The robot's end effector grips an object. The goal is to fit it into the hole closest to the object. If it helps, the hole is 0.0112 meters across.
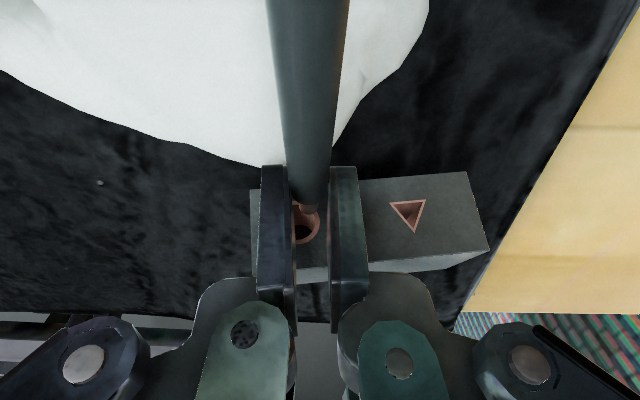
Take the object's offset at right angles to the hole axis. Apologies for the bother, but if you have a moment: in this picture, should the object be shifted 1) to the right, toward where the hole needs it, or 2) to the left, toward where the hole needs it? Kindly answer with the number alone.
2
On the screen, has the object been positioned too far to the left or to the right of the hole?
It has been positioned too far to the right.
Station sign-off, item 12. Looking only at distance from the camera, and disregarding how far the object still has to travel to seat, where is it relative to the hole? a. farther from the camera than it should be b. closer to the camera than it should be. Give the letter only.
a
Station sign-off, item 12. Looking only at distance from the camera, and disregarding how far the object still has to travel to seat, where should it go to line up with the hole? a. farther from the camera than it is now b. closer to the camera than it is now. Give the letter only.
b
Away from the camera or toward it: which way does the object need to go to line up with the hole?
toward
